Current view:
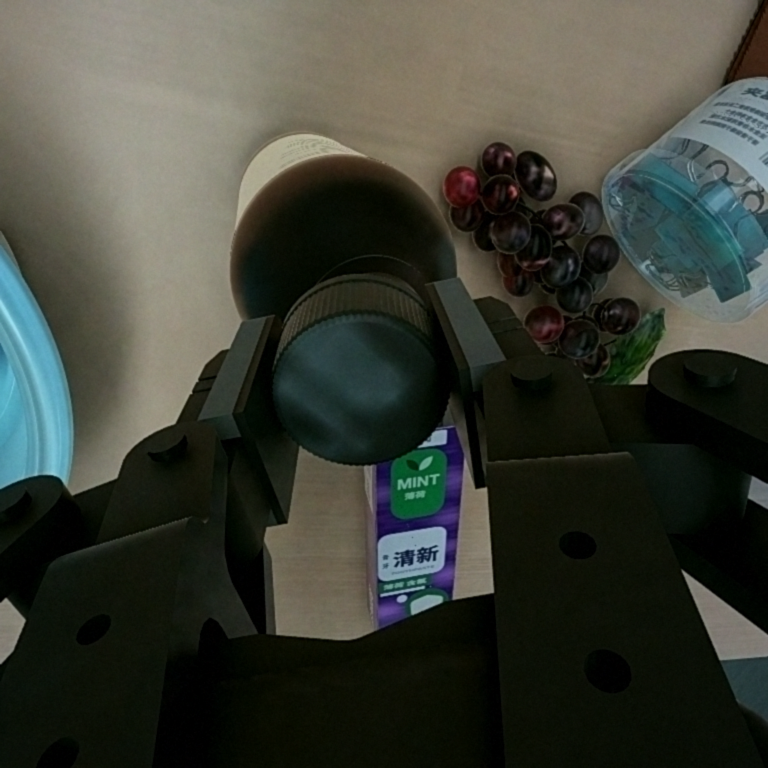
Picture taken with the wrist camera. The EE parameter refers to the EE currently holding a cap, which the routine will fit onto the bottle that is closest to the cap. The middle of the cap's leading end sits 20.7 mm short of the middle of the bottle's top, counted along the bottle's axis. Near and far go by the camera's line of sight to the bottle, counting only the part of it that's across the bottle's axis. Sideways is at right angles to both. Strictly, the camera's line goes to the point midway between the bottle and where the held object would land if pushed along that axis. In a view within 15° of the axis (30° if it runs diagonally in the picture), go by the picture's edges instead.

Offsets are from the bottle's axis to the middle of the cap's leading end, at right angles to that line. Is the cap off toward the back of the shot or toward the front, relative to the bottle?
Toward the front

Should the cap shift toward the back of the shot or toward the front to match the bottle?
Toward the back
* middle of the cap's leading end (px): (360, 351)
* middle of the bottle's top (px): (372, 324)
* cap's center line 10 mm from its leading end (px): (360, 375)
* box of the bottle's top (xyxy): [302, 256, 438, 385]
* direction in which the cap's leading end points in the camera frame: [-0.05, -0.49, 0.87]
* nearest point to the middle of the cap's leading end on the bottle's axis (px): (393, 363)
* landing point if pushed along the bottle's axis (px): (343, 313)
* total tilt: 10 degrees
